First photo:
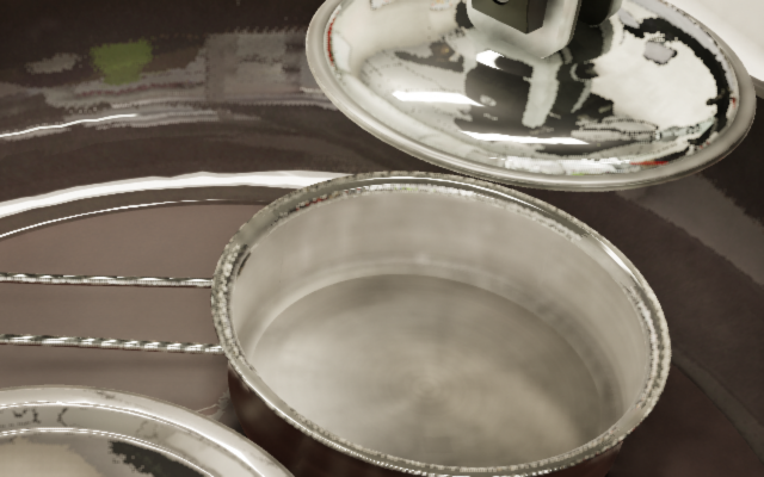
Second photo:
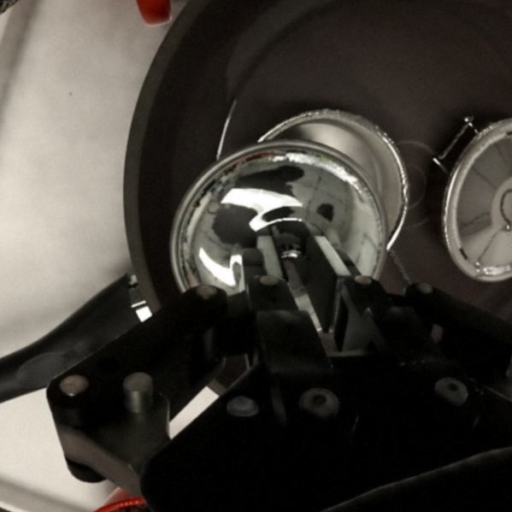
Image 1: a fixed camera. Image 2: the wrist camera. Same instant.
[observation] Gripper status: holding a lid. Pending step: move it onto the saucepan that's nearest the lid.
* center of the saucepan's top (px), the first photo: (443, 305)
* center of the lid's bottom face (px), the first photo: (529, 68)
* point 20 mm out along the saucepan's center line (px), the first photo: (457, 232)
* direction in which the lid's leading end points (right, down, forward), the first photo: [-0.10, 0.80, 0.59]
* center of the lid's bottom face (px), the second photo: (282, 249)
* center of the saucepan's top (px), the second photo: (325, 204)
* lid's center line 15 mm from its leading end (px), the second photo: (288, 264)
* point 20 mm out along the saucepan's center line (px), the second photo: (336, 215)
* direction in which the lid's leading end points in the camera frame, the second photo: [0.00, -0.35, 0.94]
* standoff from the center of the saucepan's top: 44 mm
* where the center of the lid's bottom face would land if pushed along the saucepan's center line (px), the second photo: (268, 217)
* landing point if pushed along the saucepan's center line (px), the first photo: (494, 231)
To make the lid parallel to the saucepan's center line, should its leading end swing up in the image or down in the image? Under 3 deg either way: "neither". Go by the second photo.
neither
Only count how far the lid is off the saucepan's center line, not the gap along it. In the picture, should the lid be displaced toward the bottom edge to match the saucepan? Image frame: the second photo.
No
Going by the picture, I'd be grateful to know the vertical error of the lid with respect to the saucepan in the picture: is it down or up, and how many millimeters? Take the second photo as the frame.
Down, 7 mm
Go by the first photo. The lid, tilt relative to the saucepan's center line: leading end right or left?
right
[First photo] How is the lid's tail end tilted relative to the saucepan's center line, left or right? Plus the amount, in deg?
2 deg left
